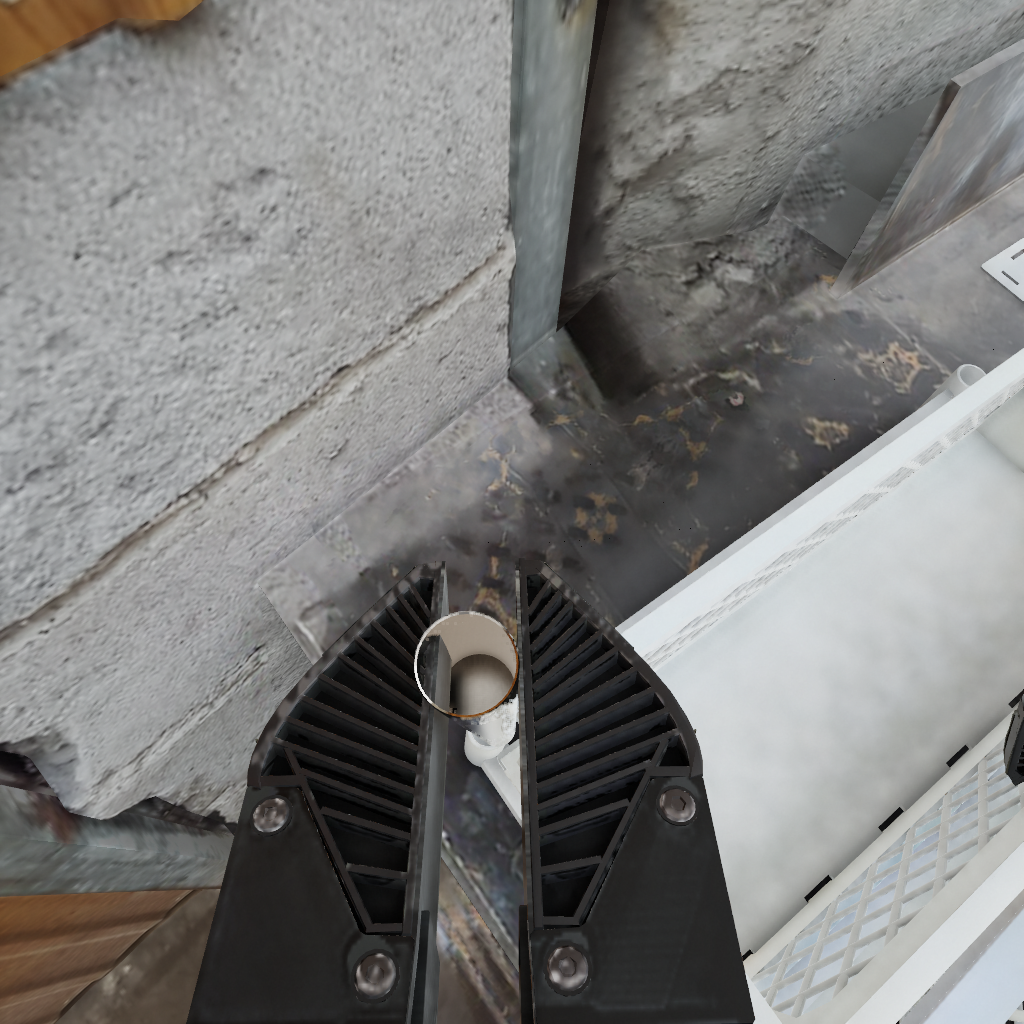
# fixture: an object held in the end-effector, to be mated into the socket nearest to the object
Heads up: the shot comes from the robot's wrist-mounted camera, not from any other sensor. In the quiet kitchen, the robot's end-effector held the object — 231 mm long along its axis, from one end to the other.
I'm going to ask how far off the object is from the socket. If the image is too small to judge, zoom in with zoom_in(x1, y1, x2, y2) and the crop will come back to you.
zoom_in(430, 670, 550, 790)
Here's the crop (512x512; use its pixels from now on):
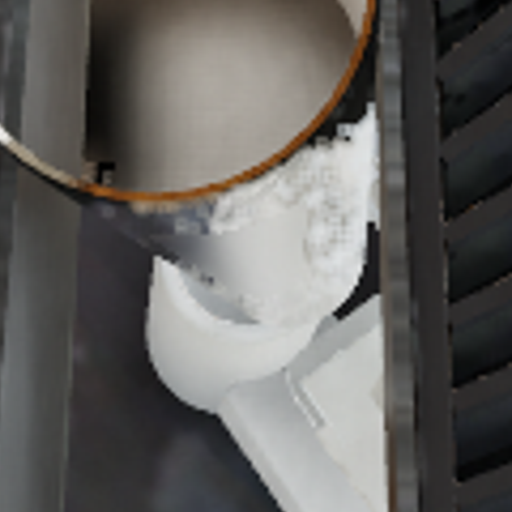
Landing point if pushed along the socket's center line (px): [272, 298]
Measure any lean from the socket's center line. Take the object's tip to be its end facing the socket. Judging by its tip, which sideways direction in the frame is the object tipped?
Right
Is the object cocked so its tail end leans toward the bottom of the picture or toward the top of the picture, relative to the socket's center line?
Down
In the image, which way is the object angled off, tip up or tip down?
Tip up
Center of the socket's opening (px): [248, 248]
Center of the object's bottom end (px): [288, 246]
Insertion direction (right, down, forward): [-0.08, 0.45, 0.89]
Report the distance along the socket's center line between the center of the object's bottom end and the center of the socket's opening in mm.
Unclear from nearly end-on: roughly 4 to 43 mm. A look from the side would help.
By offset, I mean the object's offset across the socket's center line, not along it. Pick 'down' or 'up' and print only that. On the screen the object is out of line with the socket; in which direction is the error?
down
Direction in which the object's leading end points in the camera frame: [0.00, 0.31, 0.95]
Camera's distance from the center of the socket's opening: 37.4 cm
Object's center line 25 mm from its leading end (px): [283, 236]
